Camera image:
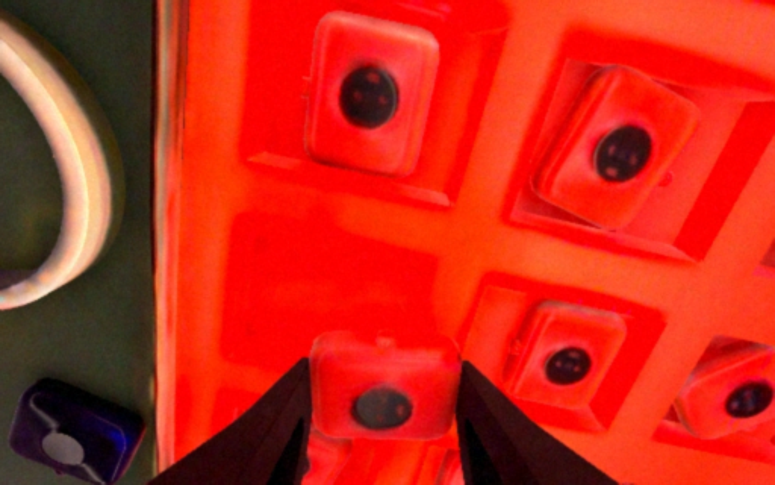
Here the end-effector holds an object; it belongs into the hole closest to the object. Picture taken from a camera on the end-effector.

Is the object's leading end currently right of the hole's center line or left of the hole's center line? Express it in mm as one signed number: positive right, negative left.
20.9
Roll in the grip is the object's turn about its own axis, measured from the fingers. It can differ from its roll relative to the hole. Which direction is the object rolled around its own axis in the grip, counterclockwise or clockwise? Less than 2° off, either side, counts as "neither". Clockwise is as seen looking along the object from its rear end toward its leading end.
neither
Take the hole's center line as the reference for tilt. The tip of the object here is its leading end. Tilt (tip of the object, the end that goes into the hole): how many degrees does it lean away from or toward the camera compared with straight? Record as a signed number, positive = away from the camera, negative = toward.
-4°
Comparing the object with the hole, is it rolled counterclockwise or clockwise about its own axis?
counterclockwise
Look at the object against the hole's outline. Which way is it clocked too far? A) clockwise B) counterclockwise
B
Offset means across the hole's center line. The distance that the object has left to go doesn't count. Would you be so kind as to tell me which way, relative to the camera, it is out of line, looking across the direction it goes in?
Away from the camera
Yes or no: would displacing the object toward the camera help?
Yes
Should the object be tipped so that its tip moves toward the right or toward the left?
Its tip should move toward the right.
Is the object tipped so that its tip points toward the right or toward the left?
Its tip points toward the left.
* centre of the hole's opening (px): (326, 317)
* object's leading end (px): (384, 376)
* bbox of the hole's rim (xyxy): [228, 229, 435, 391]
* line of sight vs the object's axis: 45°
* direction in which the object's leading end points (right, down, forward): [0.00, -0.42, 0.91]
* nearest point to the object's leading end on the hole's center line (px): (315, 351)
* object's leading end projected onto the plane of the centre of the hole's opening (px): (386, 340)
